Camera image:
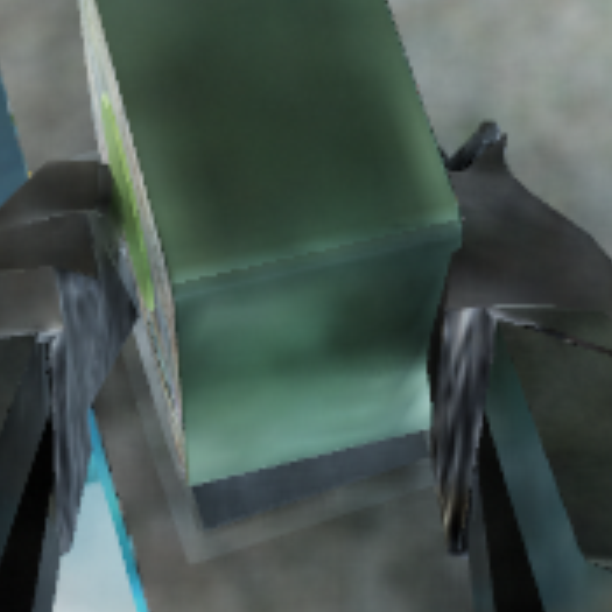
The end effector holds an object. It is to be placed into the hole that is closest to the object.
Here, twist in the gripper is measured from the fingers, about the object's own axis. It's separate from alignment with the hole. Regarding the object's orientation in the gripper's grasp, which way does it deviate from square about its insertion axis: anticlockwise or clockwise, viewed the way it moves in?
Anticlockwise
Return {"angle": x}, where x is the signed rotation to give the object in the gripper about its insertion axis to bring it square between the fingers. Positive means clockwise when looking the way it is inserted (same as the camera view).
{"angle": 15}
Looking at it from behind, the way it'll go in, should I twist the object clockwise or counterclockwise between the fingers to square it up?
clockwise
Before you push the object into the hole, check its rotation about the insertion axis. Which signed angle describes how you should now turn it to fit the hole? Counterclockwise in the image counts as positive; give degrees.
+2°
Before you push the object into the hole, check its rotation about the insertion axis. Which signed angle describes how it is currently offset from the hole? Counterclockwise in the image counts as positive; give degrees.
-2°
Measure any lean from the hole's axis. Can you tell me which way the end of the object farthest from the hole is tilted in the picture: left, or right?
Right
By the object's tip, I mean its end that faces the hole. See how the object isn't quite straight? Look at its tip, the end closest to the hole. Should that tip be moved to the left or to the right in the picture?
Right
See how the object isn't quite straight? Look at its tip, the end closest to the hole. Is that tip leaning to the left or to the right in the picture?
Left
